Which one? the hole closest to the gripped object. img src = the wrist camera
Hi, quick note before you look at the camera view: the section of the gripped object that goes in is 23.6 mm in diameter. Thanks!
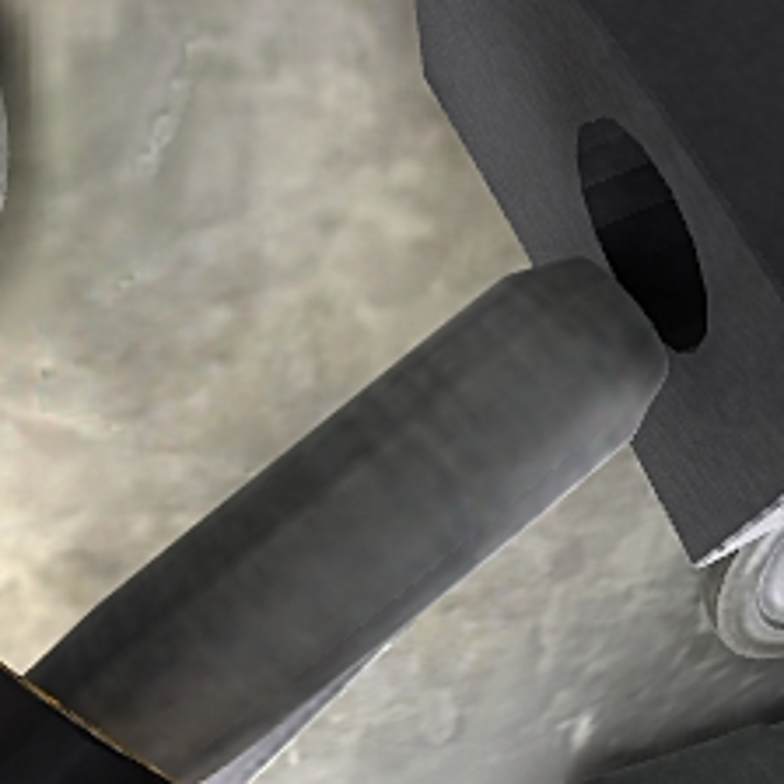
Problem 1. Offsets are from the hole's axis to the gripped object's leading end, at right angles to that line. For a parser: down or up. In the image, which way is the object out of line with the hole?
down
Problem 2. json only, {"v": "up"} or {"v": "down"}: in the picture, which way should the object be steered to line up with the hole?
{"v": "up"}
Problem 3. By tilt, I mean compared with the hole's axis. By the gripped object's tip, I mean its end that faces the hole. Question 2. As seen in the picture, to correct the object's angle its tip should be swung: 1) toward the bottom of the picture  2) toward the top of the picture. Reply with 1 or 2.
1
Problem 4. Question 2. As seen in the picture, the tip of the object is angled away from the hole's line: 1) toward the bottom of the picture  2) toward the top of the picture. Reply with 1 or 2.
2
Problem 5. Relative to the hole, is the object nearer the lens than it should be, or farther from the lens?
Farther
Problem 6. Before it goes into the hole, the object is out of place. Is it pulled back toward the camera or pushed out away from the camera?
Pushed out
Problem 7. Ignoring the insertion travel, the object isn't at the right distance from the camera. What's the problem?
It's too far from the camera.
